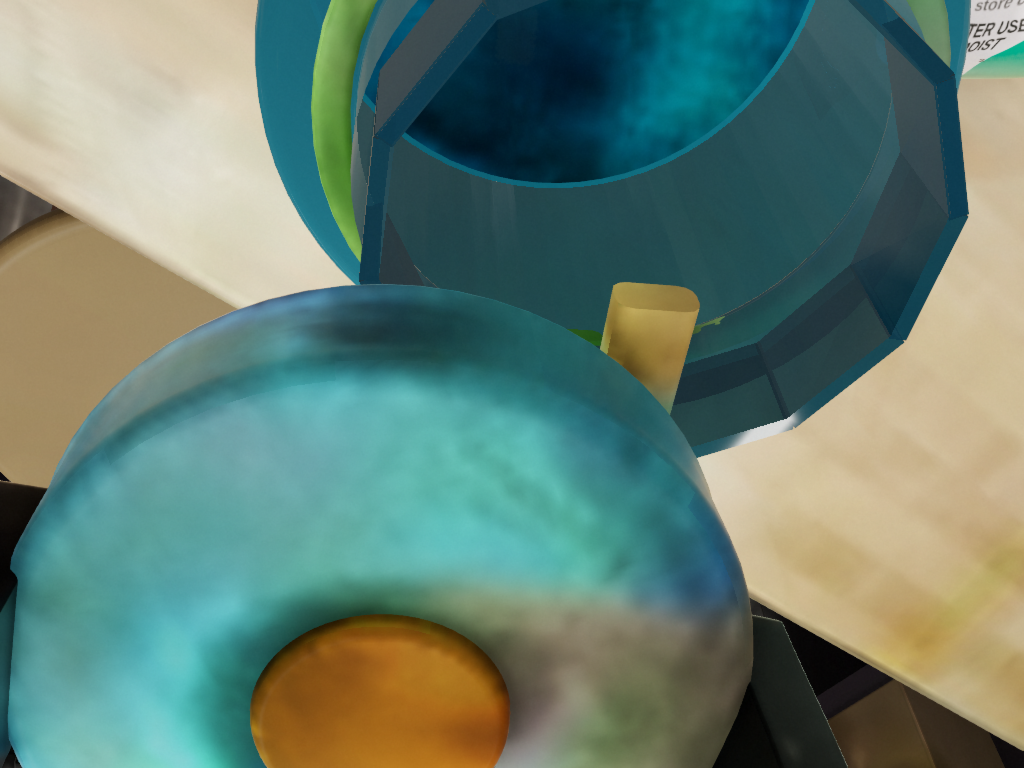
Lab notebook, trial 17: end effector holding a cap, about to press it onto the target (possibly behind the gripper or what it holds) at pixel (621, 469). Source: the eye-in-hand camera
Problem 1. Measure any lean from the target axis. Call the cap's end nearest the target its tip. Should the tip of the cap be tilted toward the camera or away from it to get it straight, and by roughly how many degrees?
Toward the camera, 12.9°
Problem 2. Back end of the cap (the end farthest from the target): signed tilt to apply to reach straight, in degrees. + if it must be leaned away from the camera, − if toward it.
12.9°
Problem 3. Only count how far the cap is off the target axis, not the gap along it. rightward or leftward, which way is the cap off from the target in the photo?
leftward
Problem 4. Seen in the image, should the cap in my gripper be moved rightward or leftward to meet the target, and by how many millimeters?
Rightward, 26.4 mm
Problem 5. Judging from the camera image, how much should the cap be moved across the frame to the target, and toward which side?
26.4 mm toward the right
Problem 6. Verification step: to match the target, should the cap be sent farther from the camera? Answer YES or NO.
NO
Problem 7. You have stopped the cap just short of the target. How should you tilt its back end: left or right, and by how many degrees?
Left, 2.2°
